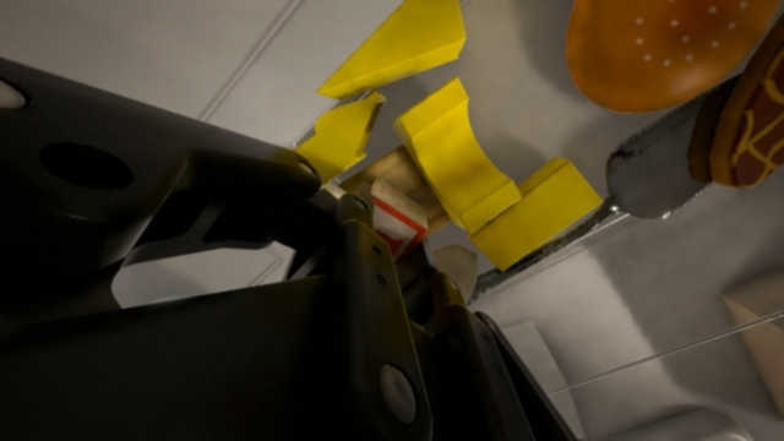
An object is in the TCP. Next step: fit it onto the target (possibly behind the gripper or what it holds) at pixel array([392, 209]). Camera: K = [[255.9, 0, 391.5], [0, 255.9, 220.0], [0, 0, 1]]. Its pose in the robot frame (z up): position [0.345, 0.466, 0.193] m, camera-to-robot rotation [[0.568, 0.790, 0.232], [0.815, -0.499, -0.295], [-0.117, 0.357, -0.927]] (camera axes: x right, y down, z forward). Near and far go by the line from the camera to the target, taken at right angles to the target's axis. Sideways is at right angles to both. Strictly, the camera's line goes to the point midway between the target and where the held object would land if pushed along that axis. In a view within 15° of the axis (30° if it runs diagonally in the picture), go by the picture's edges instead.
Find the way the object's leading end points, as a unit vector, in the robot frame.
[-0.04, -0.05, -1.00]

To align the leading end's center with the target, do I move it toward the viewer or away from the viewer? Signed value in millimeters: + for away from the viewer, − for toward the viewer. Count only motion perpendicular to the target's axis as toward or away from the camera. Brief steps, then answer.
Leading end at (386, 214), target at (392, 209)
Gap along the axis ≈ 3.0 mm
Pushed straight on, it lands at (387, 212)
Its miss has a component of 4.3 px away from the viewer
Scale that way ≈ 1.66 px/mm
Offset = 4.3 / 1.66 = 2.6 mm
=> -2.6

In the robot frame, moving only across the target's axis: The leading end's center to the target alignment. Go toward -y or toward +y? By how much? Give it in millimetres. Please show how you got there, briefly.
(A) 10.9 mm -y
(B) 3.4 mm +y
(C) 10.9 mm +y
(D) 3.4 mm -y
Move to the right ≈ 2.3 mm, along [0.82, 0.57, 0.00]
Move away from the viewer ≈ -2.6 mm, along [0.57, -0.82, 0.00]
y: 2.3 × 0.57 + -2.6 × -0.82 = 3.4 mm
=> B

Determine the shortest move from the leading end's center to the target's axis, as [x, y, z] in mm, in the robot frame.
[0.4, 3.4, 0.0]

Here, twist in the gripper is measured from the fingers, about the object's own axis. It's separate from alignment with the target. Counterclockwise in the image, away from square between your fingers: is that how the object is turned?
Yes

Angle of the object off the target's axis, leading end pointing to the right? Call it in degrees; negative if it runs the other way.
-4

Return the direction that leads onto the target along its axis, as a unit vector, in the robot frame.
[0.00, 0.00, -1.00]
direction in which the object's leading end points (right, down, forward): [0.05, -0.36, 0.93]
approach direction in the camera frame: [0.12, -0.36, 0.93]
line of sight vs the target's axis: 20 deg
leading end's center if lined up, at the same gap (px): (392, 211)
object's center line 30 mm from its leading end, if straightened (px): (377, 236)
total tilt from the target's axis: 4 deg
